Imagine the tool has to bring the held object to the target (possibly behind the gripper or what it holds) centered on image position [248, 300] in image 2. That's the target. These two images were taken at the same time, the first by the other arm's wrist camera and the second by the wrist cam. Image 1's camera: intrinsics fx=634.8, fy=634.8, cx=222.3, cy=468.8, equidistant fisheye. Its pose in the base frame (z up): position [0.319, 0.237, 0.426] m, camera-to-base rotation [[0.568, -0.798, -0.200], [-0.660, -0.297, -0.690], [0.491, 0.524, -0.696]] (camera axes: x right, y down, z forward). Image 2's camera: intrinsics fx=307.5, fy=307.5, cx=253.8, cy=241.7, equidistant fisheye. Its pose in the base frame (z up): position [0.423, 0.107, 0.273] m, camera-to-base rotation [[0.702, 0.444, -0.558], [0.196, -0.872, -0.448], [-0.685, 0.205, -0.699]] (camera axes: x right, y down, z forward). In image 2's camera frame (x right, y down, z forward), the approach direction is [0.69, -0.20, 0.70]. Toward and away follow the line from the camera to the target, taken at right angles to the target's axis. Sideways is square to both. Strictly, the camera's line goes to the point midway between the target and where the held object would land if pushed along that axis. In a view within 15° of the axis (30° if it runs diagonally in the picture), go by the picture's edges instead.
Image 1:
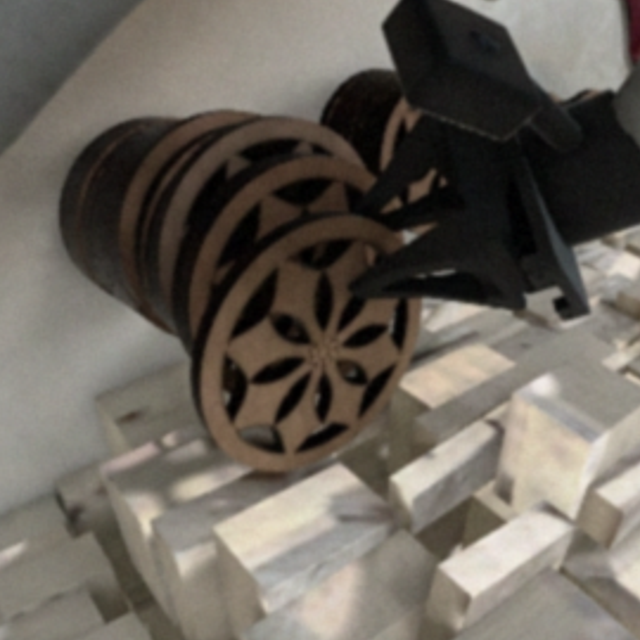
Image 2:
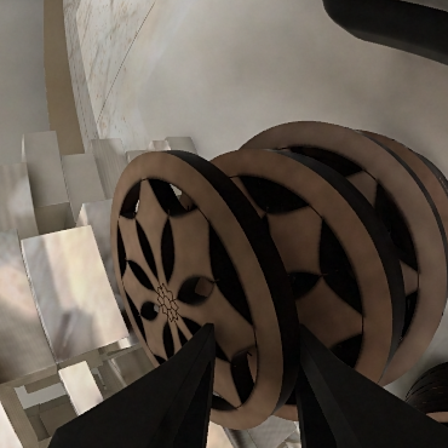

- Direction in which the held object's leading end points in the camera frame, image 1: [-0.51, -0.53, 0.68]
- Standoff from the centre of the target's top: 19 mm
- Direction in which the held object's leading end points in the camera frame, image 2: [0.69, -0.23, 0.69]
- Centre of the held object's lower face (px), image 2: [184, 296]
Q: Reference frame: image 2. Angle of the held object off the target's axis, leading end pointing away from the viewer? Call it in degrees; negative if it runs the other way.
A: -1.2
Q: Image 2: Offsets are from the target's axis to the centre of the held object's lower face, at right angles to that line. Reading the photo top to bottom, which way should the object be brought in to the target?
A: Toward the bottom
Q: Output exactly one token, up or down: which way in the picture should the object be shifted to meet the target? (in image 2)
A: down
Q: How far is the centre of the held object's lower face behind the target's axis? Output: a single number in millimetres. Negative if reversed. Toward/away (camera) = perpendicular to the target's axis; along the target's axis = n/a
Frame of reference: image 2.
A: 20
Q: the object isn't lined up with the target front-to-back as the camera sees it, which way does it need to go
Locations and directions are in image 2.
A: forward, toward the camera
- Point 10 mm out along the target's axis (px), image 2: [233, 308]
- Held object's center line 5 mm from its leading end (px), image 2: [175, 299]
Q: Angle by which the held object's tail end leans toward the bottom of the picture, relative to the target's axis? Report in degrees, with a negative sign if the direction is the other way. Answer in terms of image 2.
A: 1.2
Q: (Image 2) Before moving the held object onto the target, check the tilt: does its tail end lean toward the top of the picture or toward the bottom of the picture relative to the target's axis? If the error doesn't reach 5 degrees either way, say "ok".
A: ok
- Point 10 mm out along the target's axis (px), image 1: [320, 293]
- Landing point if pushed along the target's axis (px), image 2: [214, 284]
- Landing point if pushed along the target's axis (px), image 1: [289, 330]
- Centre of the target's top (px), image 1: [308, 287]
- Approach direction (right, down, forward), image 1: [-0.49, -0.52, 0.70]
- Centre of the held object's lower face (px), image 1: [311, 344]
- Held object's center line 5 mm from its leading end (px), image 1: [317, 348]
